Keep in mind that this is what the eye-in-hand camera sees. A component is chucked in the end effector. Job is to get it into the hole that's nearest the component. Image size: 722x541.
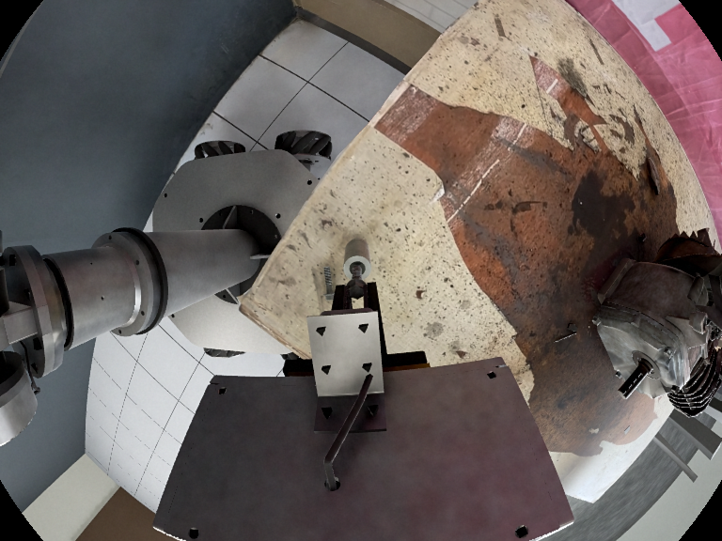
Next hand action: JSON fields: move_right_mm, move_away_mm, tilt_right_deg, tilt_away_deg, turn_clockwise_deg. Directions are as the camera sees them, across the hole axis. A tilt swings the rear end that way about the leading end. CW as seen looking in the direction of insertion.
{"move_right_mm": 0.2, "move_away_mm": 0.3, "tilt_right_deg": 1, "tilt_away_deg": -1, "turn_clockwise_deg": 0}
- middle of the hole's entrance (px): (357, 268)
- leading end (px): (357, 269)
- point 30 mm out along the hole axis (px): (357, 285)
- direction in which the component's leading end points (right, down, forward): [0.00, -0.45, 0.90]
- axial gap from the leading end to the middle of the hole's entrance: 3 mm
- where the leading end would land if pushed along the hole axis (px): (357, 268)
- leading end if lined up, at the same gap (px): (357, 269)
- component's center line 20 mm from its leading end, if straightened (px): (357, 280)
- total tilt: 2°
